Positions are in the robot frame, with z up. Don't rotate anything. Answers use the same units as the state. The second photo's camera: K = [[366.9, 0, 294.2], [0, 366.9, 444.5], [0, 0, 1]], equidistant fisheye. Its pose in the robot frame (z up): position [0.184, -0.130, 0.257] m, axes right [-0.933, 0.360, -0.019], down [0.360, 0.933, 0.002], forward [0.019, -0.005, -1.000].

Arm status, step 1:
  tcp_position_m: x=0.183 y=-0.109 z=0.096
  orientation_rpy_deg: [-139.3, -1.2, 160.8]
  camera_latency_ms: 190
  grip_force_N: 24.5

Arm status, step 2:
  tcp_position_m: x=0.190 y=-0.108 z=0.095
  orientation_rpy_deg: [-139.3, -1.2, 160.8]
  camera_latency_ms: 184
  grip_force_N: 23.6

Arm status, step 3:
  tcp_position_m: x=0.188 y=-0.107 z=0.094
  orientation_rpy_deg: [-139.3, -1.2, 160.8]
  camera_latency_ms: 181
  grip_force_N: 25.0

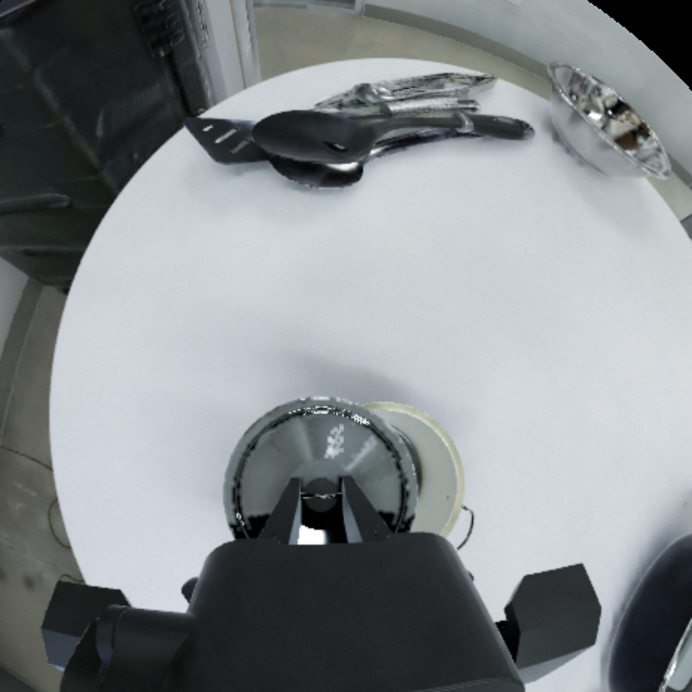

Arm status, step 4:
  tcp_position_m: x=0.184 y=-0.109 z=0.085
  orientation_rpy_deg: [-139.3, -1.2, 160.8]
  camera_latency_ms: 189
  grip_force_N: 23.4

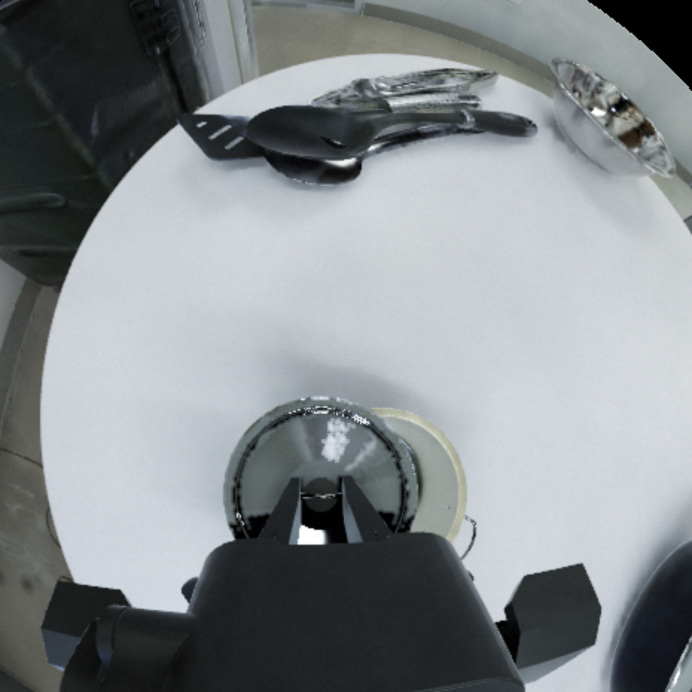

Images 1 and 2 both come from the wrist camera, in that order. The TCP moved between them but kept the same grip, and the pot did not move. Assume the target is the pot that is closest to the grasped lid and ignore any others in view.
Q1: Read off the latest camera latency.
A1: 189 ms
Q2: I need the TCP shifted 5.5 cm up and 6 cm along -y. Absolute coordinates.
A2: x=0.184 y=-0.169 z=0.140
